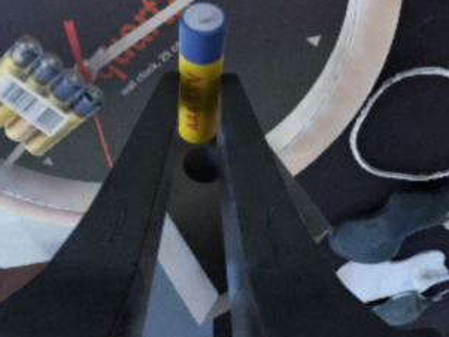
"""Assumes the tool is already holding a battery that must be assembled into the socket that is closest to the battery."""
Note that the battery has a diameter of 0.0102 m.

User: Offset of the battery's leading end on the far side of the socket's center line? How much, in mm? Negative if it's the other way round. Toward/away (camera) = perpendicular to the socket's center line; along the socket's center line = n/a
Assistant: +9.0
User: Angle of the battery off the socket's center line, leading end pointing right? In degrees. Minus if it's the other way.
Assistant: +4
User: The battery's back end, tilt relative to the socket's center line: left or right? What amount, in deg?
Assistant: 4° left
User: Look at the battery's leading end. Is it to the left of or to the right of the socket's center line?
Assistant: Left
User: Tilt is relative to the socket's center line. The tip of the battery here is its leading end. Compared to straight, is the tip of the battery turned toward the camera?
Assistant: Yes
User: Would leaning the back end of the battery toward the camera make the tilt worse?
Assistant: No
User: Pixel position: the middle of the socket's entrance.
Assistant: (203, 164)
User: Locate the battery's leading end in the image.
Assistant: (197, 129)
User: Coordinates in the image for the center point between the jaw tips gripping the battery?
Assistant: (196, 82)
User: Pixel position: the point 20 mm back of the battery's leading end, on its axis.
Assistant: (199, 83)
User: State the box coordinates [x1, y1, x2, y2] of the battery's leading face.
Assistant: [178, 113, 216, 144]
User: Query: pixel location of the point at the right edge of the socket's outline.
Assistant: (224, 169)
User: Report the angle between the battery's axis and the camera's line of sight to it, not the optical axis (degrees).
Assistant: 34
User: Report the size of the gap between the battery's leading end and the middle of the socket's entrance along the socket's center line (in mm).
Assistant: 2.7
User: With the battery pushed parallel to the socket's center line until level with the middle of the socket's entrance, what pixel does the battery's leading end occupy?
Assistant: (196, 133)
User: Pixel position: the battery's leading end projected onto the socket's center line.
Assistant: (204, 160)
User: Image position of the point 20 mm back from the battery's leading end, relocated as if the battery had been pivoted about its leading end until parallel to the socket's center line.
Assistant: (205, 88)
